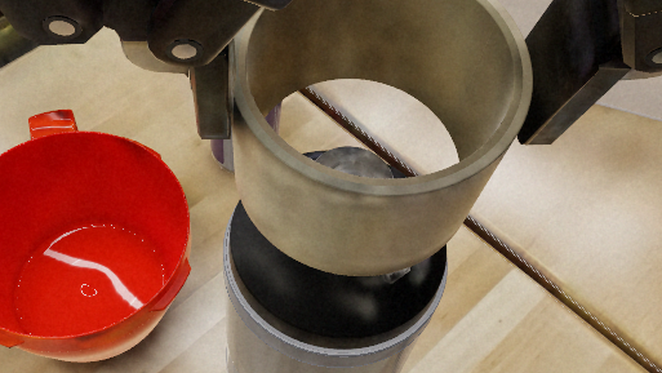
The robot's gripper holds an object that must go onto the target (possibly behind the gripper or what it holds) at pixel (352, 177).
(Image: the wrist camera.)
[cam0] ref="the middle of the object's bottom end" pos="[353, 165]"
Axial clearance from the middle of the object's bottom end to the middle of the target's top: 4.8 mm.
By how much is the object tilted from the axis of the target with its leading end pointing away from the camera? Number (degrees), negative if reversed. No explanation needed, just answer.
7
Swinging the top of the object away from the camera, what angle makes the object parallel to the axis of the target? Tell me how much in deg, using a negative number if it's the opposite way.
7
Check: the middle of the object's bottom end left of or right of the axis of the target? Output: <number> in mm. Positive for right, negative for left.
-0.4
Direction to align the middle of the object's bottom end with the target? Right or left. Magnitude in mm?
Right, 0.4 mm
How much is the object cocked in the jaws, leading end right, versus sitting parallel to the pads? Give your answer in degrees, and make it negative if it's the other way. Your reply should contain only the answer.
2
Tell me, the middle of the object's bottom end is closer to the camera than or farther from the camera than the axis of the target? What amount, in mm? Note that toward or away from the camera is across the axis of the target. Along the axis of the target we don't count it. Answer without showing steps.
Farther, 0.5 mm
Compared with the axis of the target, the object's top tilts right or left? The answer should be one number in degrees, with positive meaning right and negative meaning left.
0
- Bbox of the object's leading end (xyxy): [234, 68, 474, 276]
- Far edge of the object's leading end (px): [376, 70]
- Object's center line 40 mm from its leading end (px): [374, 76]
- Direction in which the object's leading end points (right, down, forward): [0.02, 0.42, 0.91]
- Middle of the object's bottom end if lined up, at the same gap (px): [354, 167]
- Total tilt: 7°
